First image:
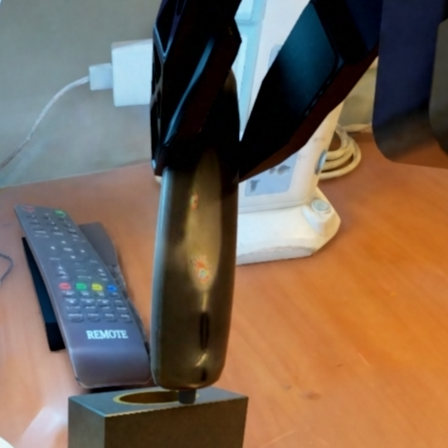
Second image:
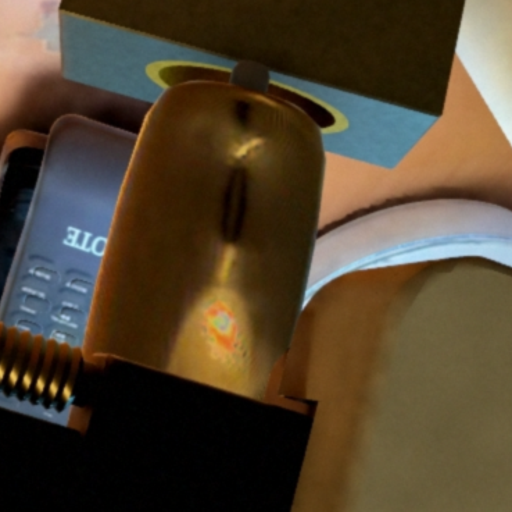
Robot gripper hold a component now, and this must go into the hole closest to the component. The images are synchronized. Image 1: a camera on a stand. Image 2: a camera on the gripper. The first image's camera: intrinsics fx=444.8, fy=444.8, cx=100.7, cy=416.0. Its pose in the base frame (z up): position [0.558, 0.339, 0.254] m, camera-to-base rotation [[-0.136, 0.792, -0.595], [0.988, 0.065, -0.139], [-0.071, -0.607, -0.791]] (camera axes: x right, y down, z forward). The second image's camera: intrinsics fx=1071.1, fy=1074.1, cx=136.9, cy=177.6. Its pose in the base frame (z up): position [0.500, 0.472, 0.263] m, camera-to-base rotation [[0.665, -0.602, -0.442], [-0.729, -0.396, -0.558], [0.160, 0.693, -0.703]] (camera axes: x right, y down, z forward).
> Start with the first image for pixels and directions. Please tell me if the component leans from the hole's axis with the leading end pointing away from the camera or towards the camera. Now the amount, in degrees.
2° away
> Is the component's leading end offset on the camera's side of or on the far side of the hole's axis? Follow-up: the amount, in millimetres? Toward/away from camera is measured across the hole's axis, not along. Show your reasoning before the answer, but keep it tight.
The first image: leading end at (186, 402), hole at (157, 396)
The second image: leading end at (252, 68), hole at (246, 97)
Let g be the gap along the axis, d the offset away from the first image's camera, and s the offset to the right in the first image
s ≈ 12.8 mm
In the first image it looks -1.6 mm out along the axis: 0.97 g + 0.23 d - 0.01 s = -1.6
In the second image it looks -0.4 mm across the axis (right is positive): -0.66 d - 0.75 s = -0.4
Solving: g = 1.8 mm, d = -13.9 mm
Answer: 13.9 mm to the camera's side
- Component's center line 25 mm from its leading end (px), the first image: (190, 343)
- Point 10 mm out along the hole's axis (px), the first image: (158, 375)
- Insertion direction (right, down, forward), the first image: [-0.02, 0.96, 0.28]
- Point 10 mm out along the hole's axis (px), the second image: (235, 141)
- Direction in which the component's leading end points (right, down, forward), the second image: [0.24, -0.92, 0.31]
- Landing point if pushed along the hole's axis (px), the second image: (254, 60)
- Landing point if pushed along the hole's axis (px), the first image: (186, 406)
